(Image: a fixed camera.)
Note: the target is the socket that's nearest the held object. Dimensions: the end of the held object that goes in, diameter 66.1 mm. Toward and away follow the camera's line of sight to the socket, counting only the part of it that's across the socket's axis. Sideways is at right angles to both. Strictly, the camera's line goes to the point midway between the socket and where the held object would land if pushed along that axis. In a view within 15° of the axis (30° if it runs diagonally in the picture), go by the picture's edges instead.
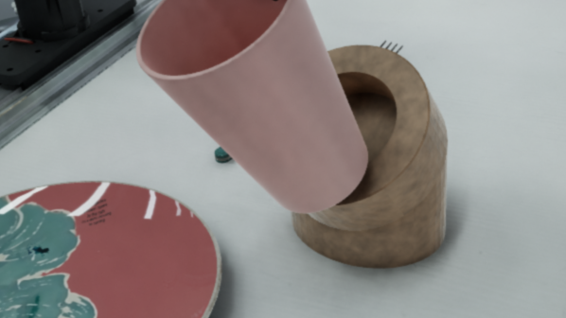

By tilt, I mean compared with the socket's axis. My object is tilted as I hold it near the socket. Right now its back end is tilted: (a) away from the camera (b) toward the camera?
a

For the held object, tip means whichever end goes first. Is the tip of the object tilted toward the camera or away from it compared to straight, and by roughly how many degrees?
Toward the camera, 13.2°

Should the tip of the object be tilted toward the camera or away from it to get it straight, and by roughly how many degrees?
Away from the camera, 13.2°

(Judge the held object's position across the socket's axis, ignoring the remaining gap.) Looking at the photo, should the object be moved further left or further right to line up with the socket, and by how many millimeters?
Further right, 28.7 mm

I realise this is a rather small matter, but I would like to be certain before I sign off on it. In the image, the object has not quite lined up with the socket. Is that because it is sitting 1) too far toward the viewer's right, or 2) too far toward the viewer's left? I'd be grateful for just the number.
2

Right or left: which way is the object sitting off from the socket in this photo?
left

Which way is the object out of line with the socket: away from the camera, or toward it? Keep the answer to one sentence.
It is out of line toward the camera.

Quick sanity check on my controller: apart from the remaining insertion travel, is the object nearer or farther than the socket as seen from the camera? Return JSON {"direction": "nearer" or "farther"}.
{"direction": "nearer"}

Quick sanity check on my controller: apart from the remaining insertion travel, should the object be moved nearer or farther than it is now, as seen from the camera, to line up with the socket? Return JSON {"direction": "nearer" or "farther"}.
{"direction": "farther"}
